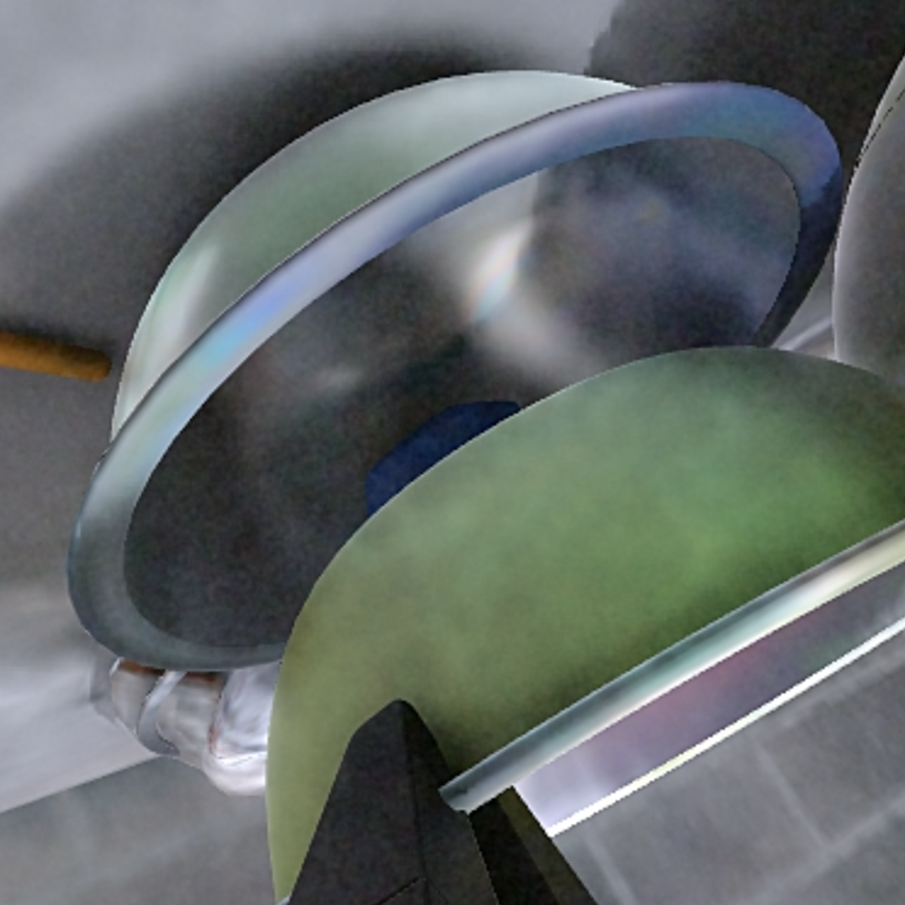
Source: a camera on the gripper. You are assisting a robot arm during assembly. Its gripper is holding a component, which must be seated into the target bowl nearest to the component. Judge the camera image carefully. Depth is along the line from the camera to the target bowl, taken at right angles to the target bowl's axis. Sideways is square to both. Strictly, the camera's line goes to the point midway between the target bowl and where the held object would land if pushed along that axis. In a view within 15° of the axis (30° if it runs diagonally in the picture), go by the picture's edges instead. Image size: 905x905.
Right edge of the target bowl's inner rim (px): x=808, y=229
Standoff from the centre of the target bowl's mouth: 12.2 mm
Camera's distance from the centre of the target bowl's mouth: 20.9 cm
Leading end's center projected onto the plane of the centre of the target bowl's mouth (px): x=499, y=459
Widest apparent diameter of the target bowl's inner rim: 792 px
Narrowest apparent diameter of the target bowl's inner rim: 323 px

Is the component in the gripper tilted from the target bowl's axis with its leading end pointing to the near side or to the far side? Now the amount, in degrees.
Near side, 1.4°

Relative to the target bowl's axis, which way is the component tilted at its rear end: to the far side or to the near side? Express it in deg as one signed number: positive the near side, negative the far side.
-1.4
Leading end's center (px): x=530, y=506
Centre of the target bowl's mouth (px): x=485, y=442

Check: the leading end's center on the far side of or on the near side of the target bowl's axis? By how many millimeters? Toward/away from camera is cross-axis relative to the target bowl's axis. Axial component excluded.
Far side, 12.3 mm

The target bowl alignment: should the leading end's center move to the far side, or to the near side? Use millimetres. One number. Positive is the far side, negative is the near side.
-12.3
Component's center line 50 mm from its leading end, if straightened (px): x=683, y=732
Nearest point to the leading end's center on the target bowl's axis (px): x=518, y=490
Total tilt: 2.2°
